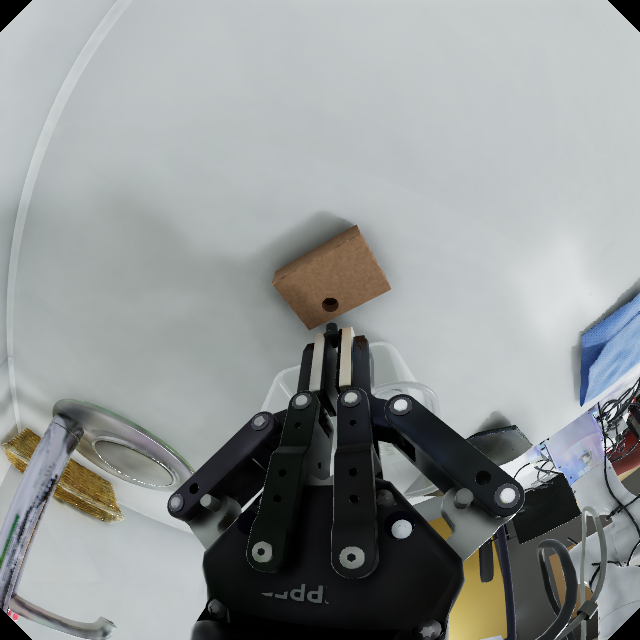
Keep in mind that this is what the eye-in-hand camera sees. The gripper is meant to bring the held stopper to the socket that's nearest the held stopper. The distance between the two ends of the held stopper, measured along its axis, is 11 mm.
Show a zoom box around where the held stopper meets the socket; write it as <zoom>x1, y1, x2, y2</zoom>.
<zoom>280, 260, 380, 360</zoom>
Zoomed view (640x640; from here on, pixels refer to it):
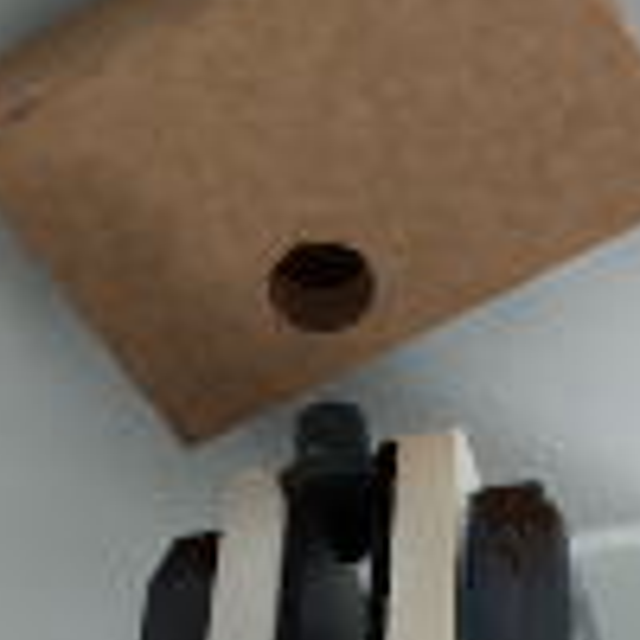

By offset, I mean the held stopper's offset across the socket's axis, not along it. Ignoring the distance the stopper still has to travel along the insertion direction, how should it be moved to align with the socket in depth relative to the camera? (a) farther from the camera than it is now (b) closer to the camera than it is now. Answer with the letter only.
b

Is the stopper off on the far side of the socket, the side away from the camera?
Yes

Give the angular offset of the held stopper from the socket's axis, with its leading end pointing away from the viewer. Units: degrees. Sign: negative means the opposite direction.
-8
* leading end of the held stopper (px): (328, 421)
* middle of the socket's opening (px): (321, 288)
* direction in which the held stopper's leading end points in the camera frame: [-0.05, -0.68, 0.74]
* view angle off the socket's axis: 32°
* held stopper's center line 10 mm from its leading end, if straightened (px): (333, 500)
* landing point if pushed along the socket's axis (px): (323, 337)
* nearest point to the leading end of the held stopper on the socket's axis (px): (326, 370)
